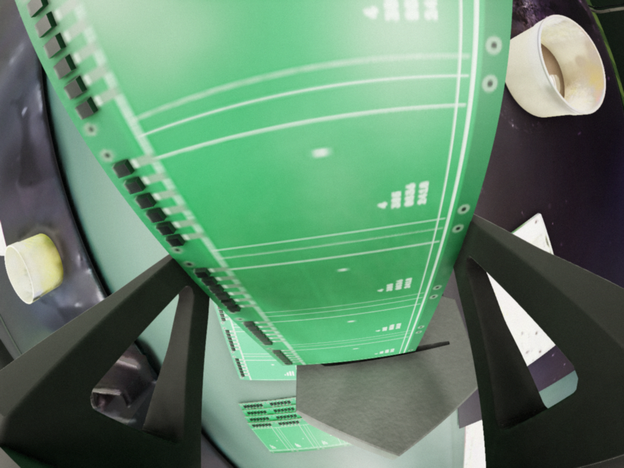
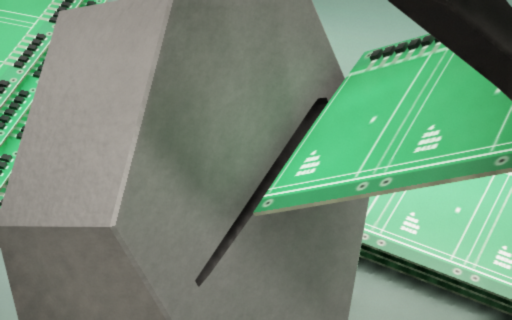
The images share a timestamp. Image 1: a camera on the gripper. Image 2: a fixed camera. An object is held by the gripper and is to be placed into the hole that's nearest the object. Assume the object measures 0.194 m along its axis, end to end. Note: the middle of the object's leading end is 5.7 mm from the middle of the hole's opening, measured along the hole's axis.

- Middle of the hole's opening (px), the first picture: (385, 353)
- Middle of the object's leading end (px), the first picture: (348, 359)
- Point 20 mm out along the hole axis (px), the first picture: (386, 339)
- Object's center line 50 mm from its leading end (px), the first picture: (340, 332)
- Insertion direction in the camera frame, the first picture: [0.17, 0.74, 0.65]
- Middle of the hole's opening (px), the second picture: (268, 184)
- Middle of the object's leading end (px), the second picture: (314, 126)
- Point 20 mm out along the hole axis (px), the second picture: (327, 182)
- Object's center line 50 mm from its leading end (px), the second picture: (461, 91)
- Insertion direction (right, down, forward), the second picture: [-0.80, 0.03, 0.60]
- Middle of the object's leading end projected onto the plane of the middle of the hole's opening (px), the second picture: (298, 127)
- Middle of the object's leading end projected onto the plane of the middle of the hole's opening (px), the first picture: (349, 363)

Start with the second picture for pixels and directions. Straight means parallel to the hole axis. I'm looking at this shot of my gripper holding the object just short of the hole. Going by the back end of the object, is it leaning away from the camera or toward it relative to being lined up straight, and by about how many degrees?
Toward the camera, 5°

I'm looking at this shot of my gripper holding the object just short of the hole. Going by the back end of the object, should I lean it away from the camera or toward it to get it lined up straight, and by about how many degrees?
Away from the camera, 5°

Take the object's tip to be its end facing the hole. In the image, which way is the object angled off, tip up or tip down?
Tip down

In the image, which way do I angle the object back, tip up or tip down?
Tip up

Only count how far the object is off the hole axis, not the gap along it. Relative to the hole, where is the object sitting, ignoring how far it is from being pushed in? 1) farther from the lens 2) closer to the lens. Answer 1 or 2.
1

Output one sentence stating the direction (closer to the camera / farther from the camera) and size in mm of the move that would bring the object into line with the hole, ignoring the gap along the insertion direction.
Move it 16 mm closer to the camera.
